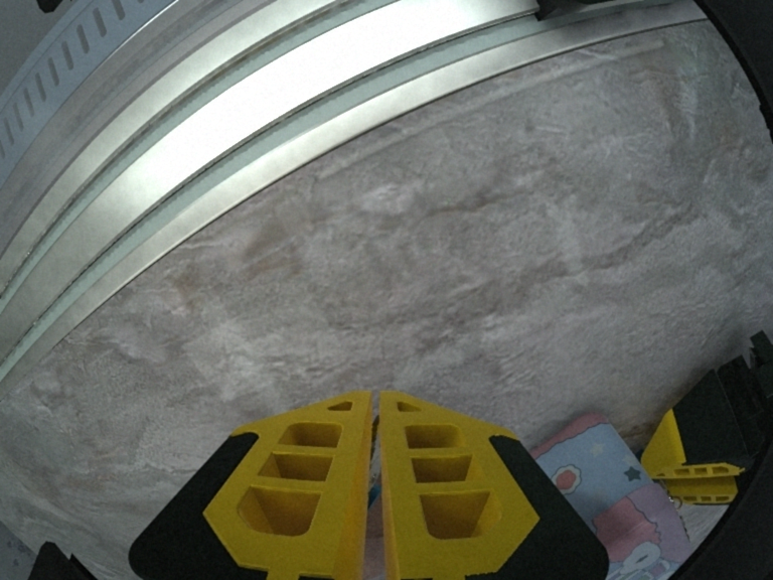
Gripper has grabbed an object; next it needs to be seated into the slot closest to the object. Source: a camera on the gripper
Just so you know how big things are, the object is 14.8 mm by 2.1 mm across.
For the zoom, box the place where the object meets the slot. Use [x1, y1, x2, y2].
[260, 390, 450, 580]
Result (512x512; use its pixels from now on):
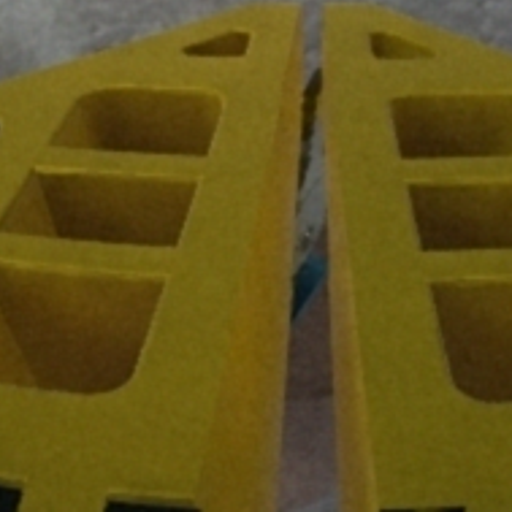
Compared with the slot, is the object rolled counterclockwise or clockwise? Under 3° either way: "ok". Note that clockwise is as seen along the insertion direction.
ok
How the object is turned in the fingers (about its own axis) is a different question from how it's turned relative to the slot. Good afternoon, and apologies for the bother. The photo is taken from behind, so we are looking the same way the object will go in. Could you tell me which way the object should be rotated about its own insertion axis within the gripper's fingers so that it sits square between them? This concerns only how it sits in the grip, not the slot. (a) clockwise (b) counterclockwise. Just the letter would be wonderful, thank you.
b
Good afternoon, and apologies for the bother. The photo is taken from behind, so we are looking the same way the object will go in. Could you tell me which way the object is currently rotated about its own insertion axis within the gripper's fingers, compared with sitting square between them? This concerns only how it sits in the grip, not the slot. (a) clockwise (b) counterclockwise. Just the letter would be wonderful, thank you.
a
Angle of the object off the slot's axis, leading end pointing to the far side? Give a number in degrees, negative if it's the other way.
1.3
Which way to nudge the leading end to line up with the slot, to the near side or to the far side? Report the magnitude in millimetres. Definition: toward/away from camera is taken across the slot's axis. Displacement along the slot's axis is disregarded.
far side, 3 mm
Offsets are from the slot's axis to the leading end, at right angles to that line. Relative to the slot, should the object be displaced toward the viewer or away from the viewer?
Away from the viewer
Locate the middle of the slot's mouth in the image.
(285, 306)
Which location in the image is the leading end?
(295, 260)
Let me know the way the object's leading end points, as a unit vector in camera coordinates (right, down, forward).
[-0.11, 0.92, 0.37]
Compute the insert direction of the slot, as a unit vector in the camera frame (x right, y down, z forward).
[-0.13, 0.93, 0.34]
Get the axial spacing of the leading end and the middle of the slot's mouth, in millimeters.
14 mm
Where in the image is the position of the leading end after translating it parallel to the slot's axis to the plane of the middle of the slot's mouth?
(284, 323)
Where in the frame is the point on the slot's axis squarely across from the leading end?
(296, 242)
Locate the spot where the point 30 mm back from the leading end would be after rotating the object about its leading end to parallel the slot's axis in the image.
(324, 79)
